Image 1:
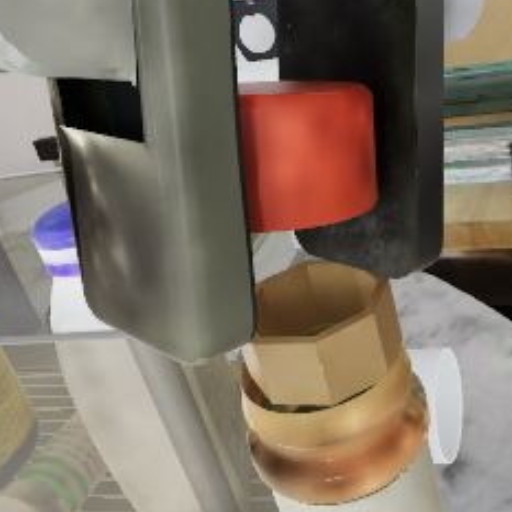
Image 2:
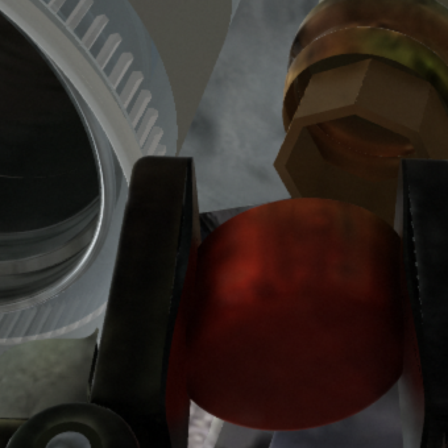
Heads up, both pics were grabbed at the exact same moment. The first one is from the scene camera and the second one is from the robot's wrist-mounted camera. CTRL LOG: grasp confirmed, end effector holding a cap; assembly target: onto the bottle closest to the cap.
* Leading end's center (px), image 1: (273, 203)
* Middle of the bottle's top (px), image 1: (309, 297)
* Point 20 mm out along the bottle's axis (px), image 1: (268, 155)
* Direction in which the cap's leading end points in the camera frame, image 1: [0.02, 0.96, 0.27]
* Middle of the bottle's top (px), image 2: (357, 174)
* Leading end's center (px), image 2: (296, 276)
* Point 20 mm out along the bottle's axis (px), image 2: (319, 286)
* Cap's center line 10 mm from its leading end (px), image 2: (298, 341)
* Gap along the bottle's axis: 16 mm
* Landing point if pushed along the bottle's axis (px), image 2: (328, 189)
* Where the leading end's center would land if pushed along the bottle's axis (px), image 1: (307, 317)
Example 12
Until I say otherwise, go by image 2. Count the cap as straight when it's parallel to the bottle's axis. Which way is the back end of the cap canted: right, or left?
It's canted right.
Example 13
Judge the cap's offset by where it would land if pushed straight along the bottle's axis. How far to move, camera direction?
4 mm toward the camera.
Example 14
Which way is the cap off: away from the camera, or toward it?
away
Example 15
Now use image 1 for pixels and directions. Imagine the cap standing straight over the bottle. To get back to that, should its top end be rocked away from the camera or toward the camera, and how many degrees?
Toward the camera, 9 degrees.
